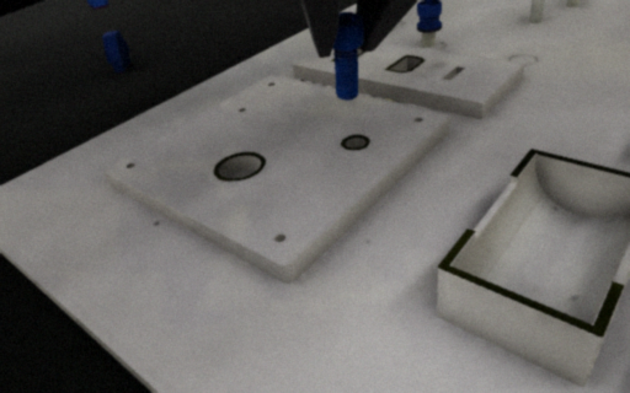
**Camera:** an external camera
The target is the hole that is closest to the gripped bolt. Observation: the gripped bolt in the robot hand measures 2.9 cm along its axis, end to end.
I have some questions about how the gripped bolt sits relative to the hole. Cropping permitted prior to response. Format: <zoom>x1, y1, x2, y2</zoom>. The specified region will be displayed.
<zoom>230, 0, 450, 220</zoom>
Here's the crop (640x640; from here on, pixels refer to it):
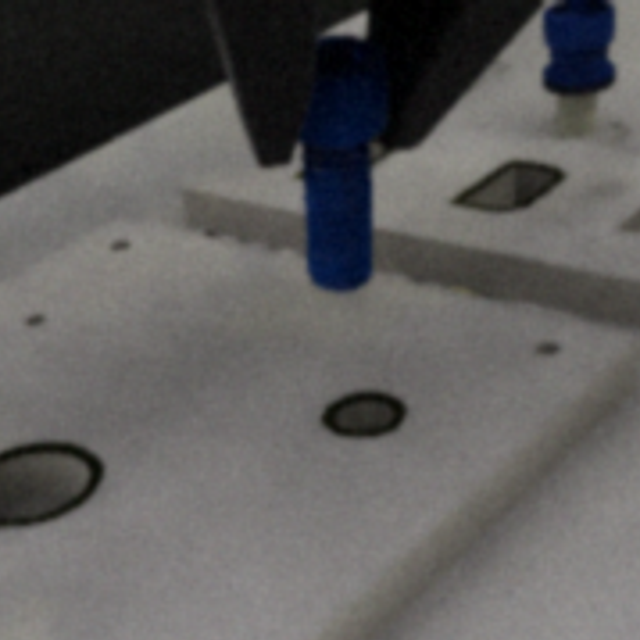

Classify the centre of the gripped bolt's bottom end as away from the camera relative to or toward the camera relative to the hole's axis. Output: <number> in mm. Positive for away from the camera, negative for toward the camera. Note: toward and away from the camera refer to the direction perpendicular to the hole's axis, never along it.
-9.2

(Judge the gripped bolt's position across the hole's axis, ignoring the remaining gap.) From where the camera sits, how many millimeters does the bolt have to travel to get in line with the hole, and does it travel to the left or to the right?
1.7 mm, to the right

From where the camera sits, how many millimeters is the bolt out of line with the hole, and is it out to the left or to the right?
1.7 mm, to the left

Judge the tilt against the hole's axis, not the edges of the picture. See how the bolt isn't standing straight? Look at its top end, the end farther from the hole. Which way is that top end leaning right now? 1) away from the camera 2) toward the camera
2

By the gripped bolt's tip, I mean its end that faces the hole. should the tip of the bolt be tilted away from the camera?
no

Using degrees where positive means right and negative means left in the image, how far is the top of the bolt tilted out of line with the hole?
3°
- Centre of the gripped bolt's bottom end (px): (340, 275)
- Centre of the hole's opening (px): (364, 414)
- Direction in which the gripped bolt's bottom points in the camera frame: [0.08, 0.73, 0.68]
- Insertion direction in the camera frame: [0.12, 0.79, 0.60]
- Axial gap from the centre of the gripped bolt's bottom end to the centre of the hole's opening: 26.5 mm
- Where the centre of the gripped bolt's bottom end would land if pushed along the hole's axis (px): (355, 449)
